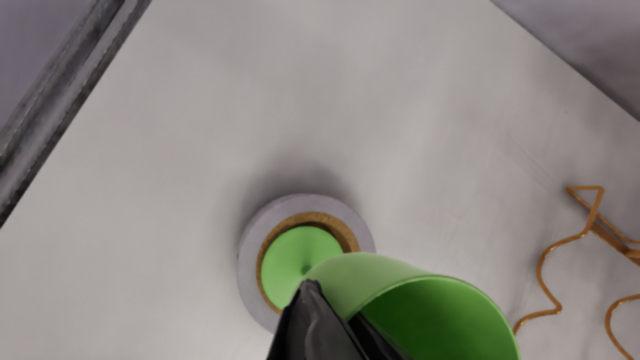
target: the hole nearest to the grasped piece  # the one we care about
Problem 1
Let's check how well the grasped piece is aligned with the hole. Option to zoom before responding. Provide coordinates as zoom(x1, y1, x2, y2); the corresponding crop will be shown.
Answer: zoom(190, 150, 400, 360)
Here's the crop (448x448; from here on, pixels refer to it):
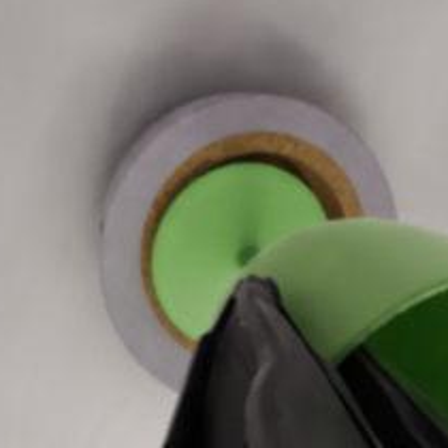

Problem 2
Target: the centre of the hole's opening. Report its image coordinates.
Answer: (259, 247)

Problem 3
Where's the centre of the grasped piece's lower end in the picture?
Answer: (244, 254)

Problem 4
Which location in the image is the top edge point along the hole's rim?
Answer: (259, 152)

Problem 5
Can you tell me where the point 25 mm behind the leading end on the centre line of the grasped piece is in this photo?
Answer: (260, 272)

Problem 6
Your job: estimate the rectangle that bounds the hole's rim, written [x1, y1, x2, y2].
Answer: [162, 152, 348, 345]

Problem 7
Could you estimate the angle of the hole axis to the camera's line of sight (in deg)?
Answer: 20

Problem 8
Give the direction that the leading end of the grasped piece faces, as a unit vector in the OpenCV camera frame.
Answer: [-0.29, 0.04, 0.96]

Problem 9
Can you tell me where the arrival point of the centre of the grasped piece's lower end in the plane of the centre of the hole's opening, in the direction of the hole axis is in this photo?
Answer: (243, 252)

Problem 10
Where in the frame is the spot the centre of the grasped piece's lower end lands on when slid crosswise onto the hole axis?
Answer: (261, 250)

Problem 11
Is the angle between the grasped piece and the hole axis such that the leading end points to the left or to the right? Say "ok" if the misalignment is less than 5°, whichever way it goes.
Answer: ok

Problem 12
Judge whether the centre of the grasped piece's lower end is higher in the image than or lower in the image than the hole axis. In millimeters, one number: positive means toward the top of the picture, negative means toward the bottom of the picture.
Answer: -1

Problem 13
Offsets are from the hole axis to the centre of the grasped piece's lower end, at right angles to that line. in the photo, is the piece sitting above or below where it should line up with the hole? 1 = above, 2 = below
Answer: 2

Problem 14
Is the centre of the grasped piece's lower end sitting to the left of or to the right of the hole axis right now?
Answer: Left

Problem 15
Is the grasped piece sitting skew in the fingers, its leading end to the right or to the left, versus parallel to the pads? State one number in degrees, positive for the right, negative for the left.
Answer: -2

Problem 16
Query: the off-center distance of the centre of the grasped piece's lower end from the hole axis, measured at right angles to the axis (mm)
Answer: 7
